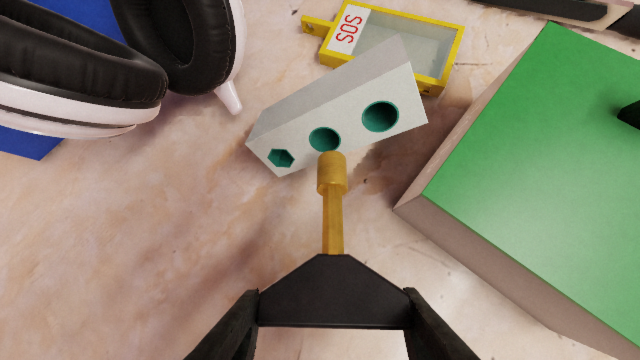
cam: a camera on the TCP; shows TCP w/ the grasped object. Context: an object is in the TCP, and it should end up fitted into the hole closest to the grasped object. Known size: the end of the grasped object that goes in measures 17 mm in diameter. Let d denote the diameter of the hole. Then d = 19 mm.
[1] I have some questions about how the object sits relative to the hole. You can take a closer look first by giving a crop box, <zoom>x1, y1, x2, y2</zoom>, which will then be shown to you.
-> <zoom>250, 70, 420, 240</zoom>
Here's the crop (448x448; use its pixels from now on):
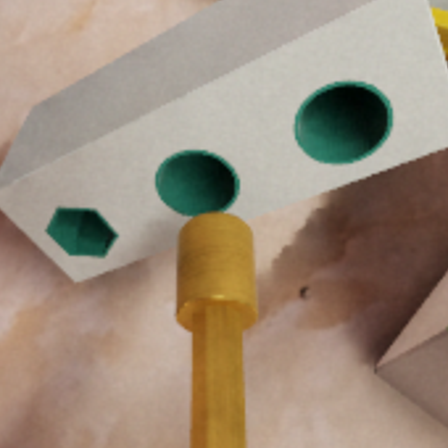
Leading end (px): x=215, y=231
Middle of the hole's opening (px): x=197, y=185
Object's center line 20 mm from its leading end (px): x=216, y=309
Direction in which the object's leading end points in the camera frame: [0.02, -0.86, 0.51]
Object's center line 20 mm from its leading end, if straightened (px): x=207, y=299
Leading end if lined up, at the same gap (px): x=189, y=235
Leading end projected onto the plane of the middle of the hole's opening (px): x=221, y=181
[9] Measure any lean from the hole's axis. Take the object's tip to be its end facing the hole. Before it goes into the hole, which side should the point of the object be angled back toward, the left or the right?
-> It should be angled back toward the right.
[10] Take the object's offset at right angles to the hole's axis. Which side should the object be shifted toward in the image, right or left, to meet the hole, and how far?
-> Left, 6 mm
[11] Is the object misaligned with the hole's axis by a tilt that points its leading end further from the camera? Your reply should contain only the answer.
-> No
